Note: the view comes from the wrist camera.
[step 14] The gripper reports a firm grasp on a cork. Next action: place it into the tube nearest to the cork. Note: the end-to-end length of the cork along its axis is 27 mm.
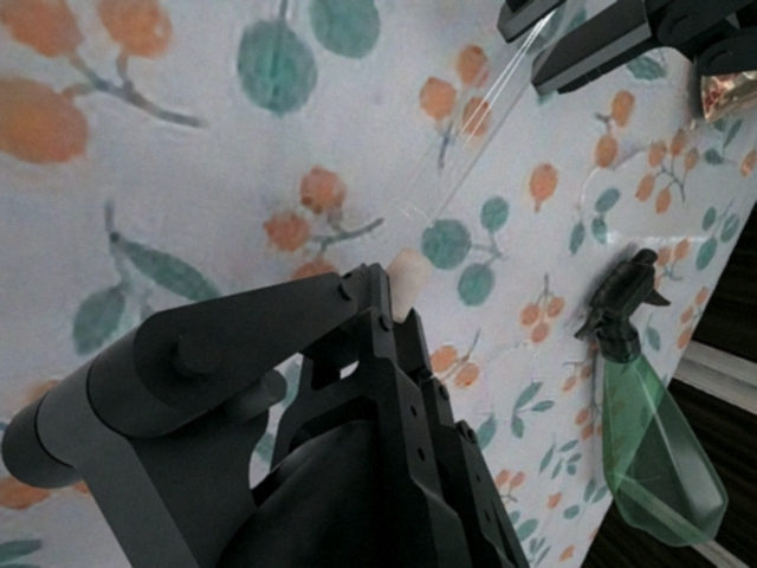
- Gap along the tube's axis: 12.7 mm
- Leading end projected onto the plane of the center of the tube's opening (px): (433, 234)
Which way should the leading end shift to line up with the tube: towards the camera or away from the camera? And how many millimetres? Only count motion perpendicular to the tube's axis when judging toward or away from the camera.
Towards, 9.5 mm
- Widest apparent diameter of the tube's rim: 43 px
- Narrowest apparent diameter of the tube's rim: 9 px
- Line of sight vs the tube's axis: 77.9°
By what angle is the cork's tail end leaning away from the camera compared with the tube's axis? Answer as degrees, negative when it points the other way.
-16.2
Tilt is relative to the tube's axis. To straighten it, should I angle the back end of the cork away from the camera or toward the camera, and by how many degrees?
Away from the camera, 16.2 degrees
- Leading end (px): (417, 258)
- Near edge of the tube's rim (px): (414, 209)
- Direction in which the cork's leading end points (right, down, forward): [0.55, -0.79, 0.27]
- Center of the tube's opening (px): (412, 214)
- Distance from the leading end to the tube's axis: 15.4 mm
